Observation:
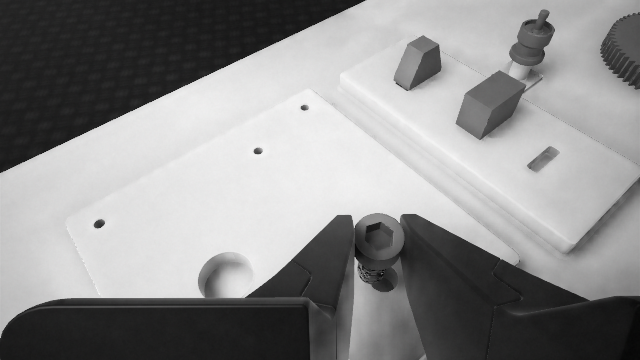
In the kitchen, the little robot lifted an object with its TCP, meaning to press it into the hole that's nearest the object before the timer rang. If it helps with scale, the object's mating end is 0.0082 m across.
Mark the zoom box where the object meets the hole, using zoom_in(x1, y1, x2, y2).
zoom_in(320, 200, 430, 310)
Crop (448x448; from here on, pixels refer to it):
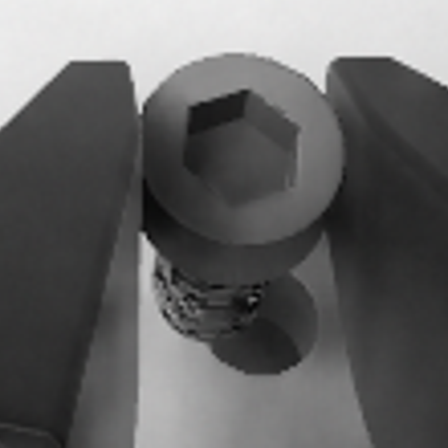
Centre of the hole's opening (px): [258, 317]
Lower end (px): [206, 287]
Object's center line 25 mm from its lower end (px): [236, 163]
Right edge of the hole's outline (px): [317, 330]
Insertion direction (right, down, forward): [0.03, 0.61, 0.79]
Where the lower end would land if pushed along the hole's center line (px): [204, 298]
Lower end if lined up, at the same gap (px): [261, 306]
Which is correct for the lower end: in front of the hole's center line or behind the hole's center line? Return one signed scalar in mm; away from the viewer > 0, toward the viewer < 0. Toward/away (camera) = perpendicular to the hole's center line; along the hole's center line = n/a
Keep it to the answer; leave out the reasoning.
0.5
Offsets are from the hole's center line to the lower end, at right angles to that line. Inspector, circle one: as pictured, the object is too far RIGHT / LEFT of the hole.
Left
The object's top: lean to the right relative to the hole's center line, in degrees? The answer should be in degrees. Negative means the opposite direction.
2
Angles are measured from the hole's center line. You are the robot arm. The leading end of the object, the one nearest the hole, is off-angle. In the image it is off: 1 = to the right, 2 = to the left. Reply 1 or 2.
2
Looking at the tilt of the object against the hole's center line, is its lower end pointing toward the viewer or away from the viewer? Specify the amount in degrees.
Away, 7°
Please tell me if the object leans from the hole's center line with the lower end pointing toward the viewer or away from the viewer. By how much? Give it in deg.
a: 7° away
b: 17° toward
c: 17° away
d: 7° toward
a
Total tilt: 7°
